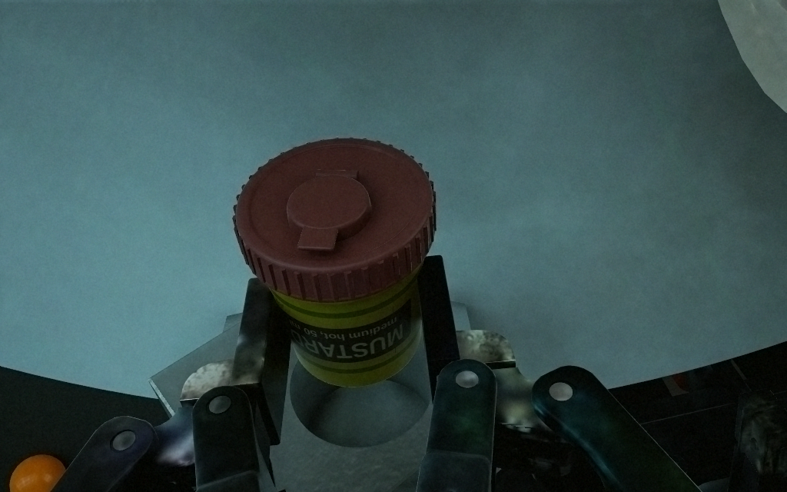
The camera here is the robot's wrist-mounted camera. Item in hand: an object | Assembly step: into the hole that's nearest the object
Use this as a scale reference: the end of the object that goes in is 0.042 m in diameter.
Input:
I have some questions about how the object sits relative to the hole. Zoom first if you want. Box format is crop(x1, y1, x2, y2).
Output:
crop(190, 122, 560, 492)
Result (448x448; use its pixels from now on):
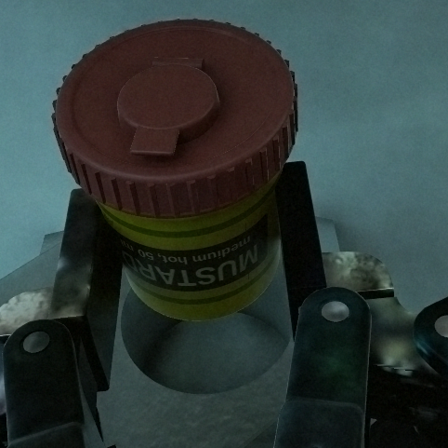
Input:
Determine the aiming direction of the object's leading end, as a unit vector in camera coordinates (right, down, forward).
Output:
[0.07, 0.69, 0.72]
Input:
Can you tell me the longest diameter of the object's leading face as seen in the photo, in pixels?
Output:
155 px
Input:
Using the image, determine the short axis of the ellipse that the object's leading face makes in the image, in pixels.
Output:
124 px
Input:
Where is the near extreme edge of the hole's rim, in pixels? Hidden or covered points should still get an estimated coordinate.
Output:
(220, 392)
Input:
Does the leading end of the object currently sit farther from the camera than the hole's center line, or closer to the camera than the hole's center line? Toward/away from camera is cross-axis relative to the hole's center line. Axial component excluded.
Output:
farther
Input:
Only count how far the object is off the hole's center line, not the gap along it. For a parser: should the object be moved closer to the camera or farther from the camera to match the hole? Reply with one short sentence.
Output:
It should be moved closer to the camera.
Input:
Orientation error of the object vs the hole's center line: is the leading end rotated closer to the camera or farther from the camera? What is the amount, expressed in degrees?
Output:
0 degrees
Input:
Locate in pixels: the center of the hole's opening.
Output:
(208, 313)
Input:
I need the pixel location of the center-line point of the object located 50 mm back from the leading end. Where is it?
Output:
(176, 107)
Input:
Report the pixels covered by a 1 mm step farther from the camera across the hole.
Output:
3.2
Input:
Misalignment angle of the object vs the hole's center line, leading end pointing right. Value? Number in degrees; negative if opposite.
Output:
+1
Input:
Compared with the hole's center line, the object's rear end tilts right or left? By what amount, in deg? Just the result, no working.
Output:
left, 1 degree
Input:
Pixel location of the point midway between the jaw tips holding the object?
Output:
(194, 206)
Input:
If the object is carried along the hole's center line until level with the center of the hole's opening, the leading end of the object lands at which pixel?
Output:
(211, 309)
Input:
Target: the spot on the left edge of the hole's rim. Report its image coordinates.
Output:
(120, 328)
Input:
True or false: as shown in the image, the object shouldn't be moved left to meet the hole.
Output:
False
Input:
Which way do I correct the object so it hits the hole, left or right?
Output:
left
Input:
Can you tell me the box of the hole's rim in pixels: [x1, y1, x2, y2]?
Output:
[120, 243, 295, 393]
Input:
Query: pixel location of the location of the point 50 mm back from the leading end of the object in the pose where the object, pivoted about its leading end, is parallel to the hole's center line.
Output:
(179, 107)
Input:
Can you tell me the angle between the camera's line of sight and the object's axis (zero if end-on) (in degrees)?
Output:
37 degrees
